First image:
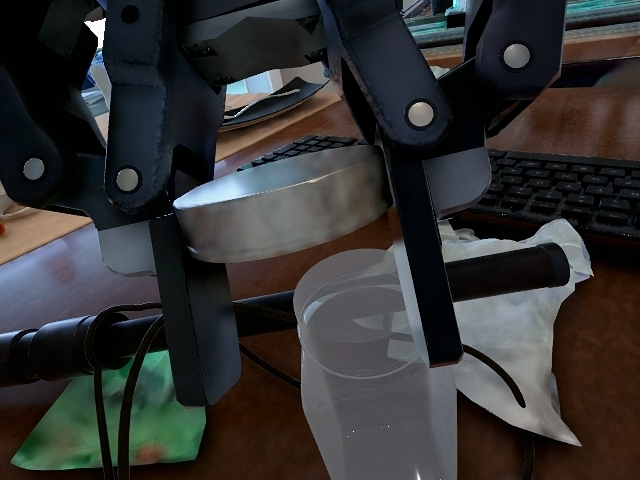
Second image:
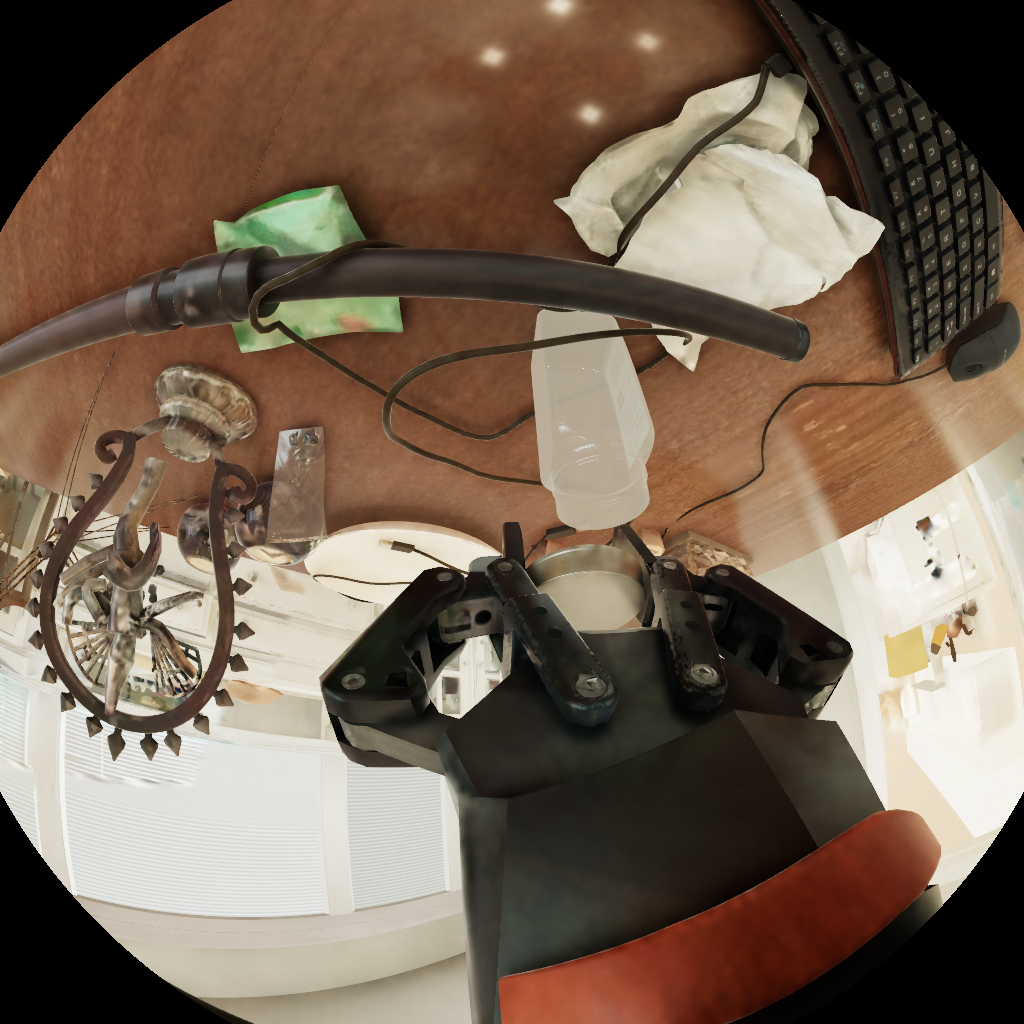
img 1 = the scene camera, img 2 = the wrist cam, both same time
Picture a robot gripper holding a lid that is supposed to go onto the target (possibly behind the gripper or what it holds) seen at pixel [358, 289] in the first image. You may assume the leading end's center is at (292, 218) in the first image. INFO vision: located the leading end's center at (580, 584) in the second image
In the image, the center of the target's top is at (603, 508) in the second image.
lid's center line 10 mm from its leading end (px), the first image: (280, 173)
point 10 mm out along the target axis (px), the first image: (353, 260)
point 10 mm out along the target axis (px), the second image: (608, 531)
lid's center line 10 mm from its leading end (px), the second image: (583, 607)
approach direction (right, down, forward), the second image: [-0.05, -0.87, 0.50]
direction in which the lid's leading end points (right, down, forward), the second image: [-0.01, -0.70, 0.71]
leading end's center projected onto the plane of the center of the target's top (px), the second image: (571, 515)
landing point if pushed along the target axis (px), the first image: (316, 309)
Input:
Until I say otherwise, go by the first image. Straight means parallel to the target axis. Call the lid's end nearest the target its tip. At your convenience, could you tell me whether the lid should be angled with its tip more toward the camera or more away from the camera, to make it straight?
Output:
Away
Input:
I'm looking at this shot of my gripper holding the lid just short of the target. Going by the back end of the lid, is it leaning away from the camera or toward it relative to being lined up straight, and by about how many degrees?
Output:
Away from the camera, 15°
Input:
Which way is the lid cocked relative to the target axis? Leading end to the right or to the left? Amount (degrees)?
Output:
right, 2°
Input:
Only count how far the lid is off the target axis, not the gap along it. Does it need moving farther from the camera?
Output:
Yes.
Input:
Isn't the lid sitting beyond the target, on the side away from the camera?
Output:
No
